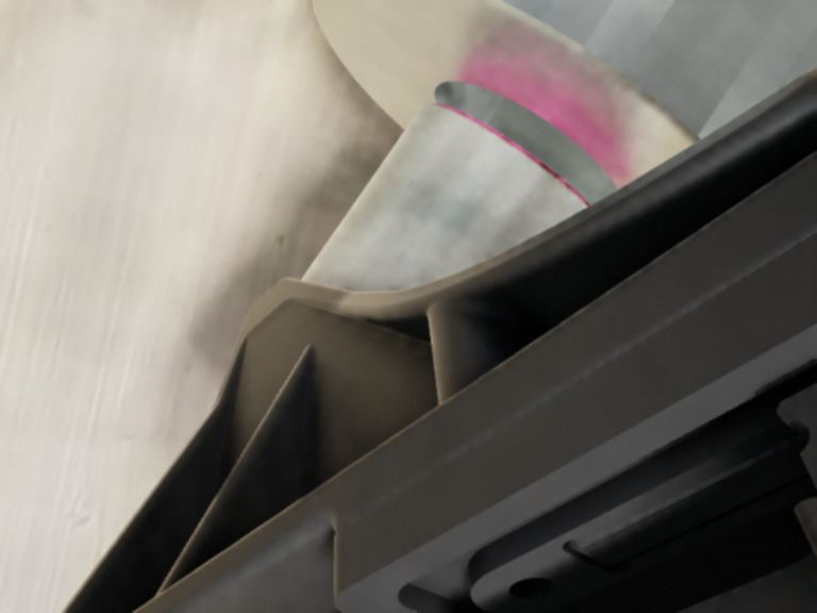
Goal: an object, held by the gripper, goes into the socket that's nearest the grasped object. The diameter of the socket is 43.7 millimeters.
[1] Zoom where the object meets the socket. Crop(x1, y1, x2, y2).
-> crop(410, 0, 750, 340)
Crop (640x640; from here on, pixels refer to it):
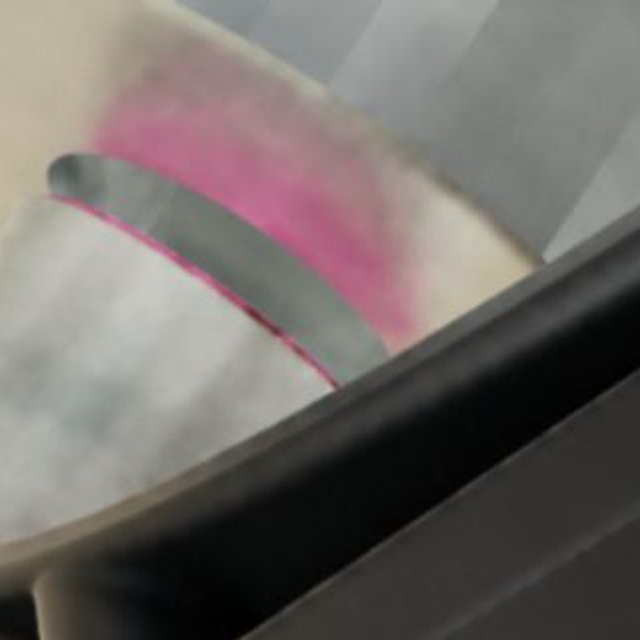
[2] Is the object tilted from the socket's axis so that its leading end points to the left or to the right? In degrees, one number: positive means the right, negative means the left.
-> +1.4
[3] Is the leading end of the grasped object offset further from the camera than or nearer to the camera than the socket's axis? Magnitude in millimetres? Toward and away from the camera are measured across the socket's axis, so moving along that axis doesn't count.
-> nearer, 3.7 mm
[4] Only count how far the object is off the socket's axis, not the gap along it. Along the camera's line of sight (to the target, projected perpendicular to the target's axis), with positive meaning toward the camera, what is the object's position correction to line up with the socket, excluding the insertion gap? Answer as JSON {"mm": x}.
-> {"mm": -3.7}
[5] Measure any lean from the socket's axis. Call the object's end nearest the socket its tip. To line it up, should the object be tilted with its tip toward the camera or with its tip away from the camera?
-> Tilt it 6.1° with its tip away from the camera.
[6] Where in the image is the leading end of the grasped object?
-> (198, 313)
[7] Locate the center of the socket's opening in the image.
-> (217, 286)
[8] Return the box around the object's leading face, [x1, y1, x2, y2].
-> [30, 185, 372, 433]
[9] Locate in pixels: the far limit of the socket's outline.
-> (187, 330)
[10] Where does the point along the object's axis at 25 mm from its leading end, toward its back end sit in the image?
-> (59, 510)
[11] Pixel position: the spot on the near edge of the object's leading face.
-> (220, 279)
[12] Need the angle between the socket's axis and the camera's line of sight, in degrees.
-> 73.2°
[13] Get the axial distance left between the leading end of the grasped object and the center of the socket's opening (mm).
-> 4.6 mm
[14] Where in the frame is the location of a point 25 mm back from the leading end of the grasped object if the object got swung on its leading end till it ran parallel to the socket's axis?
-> (64, 512)
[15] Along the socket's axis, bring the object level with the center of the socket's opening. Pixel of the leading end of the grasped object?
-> (222, 277)
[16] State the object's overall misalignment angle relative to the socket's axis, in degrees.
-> 6.3°
